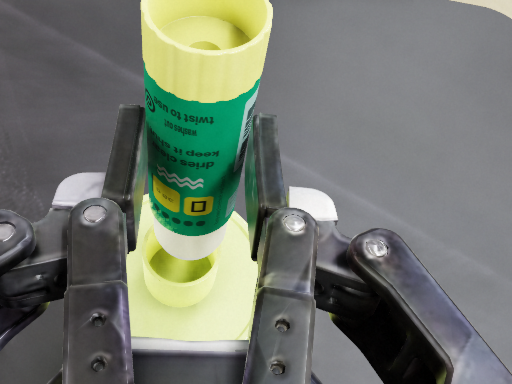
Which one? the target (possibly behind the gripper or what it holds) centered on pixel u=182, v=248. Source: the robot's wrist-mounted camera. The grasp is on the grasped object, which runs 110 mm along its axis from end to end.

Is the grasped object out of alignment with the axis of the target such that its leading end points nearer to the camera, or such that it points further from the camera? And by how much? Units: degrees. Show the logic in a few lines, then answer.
If it were straight, the grasped object would be seen about 23° from end-on
It's seen about 28° from end-on
Its tail end leans 28 - 23 = 5° further from the camera, so its leading end points nearer to the camera
=> nearer, 5°
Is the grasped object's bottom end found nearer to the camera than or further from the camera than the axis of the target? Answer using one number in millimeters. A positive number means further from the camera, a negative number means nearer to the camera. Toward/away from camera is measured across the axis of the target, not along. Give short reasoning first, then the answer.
Leading end at (189, 231), target at (182, 248)
Gap along the axis ≈ 6.0 mm
Pushed straight in, it lands at (189, 237)
Its miss has a component of 11.6 px further from the camera
Scale that way ≈ 2.39 px/mm
Offset = 11.6 / 2.39 = 4.9 mm
=> 4.9
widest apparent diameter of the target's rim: 72 px
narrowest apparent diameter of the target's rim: 66 px
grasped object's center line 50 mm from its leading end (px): (195, 156)
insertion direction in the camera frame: [-0.13, 0.45, 0.88]
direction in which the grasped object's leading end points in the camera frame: [-0.13, 0.52, 0.84]
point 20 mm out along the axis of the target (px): (183, 228)
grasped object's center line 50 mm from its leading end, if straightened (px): (195, 167)
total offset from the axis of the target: 5.4 mm
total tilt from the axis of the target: 5°
